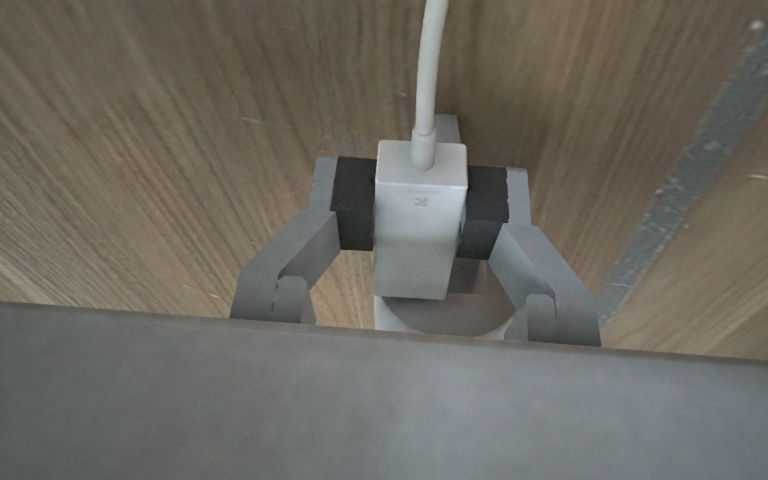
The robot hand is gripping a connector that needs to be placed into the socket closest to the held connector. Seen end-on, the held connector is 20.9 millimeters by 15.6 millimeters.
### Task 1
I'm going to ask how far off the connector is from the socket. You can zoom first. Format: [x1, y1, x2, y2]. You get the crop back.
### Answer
[250, 60, 570, 380]
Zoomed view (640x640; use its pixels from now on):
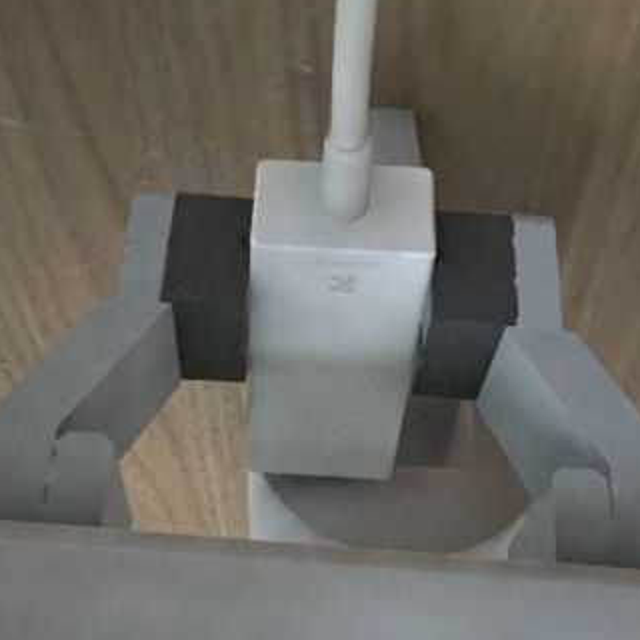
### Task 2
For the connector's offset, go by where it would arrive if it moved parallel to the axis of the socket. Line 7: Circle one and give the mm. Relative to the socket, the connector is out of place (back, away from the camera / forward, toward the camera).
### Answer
Forward, toward the camera, 6.4 mm
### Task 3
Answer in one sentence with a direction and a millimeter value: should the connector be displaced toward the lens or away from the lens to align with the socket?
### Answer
It should be displaced 6.4 mm away from the lens.
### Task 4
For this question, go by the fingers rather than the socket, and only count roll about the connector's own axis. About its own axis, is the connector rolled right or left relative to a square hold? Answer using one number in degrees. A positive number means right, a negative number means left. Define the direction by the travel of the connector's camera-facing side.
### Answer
1
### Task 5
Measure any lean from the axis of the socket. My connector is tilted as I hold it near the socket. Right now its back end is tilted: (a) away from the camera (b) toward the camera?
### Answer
a
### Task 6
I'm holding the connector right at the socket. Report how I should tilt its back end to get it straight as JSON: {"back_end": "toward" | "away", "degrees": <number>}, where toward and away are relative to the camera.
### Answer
{"back_end": "toward", "degrees": 2}
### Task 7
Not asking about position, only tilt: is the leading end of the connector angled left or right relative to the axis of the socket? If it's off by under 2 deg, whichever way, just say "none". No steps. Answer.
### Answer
none
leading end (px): [320, 432]
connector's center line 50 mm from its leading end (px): [341, 196]
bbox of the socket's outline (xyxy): [326, 367, 477, 468]
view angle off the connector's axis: 32 deg
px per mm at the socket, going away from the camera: 5.5
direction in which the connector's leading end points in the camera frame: [-0.01, 0.58, 0.81]
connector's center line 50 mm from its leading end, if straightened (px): [338, 205]
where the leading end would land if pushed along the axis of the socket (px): [319, 441]
